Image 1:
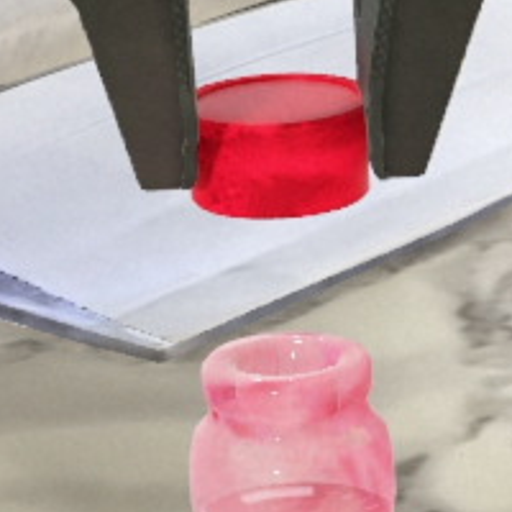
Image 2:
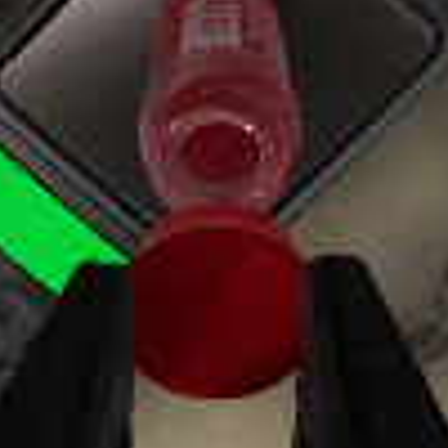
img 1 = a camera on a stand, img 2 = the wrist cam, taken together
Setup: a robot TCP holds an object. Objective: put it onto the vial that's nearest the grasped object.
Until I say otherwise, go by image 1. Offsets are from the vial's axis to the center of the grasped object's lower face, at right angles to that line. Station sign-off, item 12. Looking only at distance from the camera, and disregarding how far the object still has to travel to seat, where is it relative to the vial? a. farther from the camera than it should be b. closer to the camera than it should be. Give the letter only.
b
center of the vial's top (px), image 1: (286, 356)
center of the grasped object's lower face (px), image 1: (280, 194)
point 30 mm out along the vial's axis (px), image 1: (269, 40)
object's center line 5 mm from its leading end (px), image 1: (277, 141)
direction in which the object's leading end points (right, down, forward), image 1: [0.07, 0.94, 0.34]
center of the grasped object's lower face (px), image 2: (218, 275)
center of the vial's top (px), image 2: (219, 163)
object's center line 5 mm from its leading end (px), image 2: (217, 299)
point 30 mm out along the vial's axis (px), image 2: (217, 295)
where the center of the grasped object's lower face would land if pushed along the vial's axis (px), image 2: (218, 203)
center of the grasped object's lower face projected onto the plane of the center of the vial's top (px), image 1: (290, 374)
